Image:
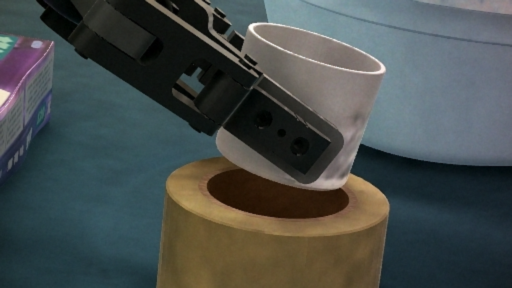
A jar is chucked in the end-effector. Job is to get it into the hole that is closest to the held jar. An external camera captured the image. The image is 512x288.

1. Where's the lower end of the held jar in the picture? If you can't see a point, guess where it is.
(279, 165)

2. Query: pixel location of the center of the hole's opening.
(277, 192)

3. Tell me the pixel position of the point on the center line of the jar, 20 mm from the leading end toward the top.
(296, 113)

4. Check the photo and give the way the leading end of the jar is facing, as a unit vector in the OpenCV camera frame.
[-0.29, 0.92, 0.25]

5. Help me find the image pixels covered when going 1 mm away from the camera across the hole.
1.0

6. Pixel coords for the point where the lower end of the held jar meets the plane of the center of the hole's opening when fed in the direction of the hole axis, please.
(276, 187)

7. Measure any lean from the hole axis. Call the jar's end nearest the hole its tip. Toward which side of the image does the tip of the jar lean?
Left

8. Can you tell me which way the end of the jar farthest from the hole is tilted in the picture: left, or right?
Right

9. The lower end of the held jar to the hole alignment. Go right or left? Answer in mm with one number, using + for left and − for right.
-1

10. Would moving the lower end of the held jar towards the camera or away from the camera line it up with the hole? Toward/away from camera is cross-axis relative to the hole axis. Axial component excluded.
Towards

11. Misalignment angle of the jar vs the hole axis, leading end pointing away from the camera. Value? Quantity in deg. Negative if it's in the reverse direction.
-4
